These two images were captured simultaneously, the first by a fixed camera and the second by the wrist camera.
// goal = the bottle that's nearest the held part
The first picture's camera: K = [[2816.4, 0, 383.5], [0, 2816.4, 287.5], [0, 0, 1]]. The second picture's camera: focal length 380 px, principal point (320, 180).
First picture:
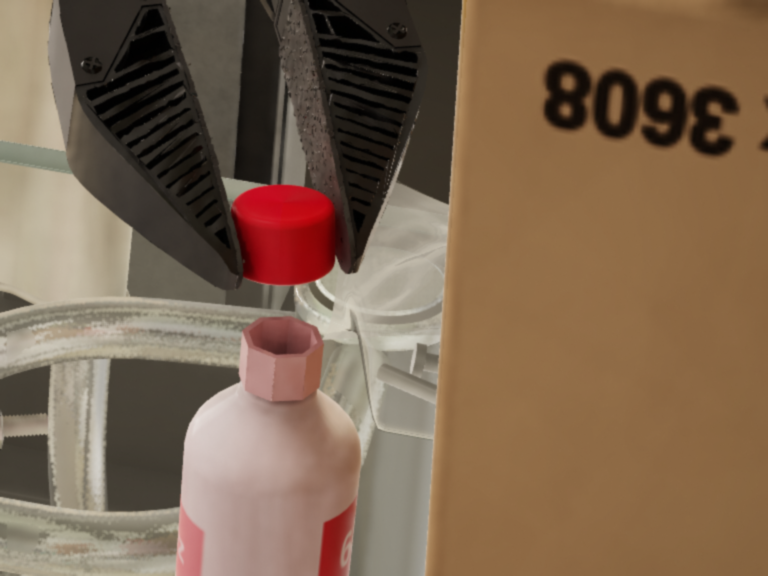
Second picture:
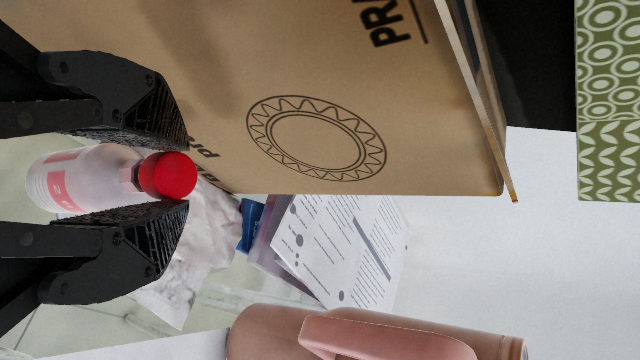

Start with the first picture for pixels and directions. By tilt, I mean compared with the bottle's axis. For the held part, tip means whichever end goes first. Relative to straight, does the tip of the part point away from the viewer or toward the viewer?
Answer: toward
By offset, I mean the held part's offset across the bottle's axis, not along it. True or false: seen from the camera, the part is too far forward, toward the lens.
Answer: False
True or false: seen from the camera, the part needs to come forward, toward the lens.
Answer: True
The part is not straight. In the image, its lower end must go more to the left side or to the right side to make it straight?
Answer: left
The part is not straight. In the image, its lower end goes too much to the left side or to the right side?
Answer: right
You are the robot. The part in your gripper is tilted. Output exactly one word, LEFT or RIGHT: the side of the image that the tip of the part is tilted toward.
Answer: RIGHT
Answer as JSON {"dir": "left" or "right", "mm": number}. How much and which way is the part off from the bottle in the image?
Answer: {"dir": "left", "mm": 1.7}
